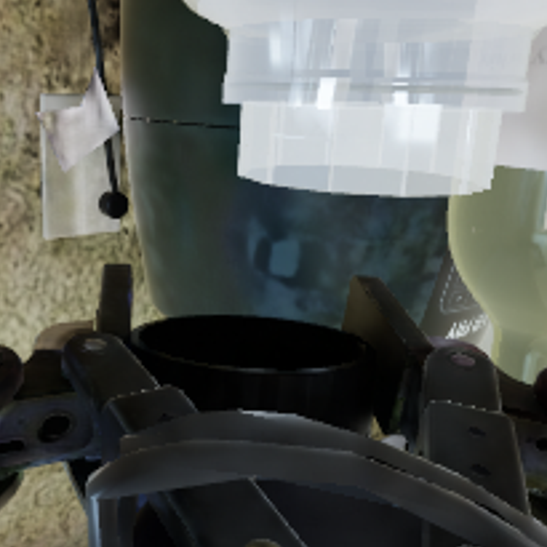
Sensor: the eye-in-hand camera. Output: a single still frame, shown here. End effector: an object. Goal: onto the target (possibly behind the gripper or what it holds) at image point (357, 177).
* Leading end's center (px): (249, 338)
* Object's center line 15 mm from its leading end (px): (246, 402)
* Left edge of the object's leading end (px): (131, 328)
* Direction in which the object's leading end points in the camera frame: [0.03, -0.99, -0.13]
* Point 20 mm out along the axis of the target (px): (348, 272)
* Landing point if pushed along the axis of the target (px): (260, 172)

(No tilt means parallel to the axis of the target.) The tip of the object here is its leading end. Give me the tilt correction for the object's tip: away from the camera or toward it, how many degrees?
Toward the camera, 7°

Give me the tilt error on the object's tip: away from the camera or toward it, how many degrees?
Away from the camera, 7°

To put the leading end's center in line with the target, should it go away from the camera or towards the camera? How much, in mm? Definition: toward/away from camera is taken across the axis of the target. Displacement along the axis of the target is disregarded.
Hard to tell from this view: somewhere between 4.0 mm towards and 13.0 mm away. I'd look again from closer, or from another side.

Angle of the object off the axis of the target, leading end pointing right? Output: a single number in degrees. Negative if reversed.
-1
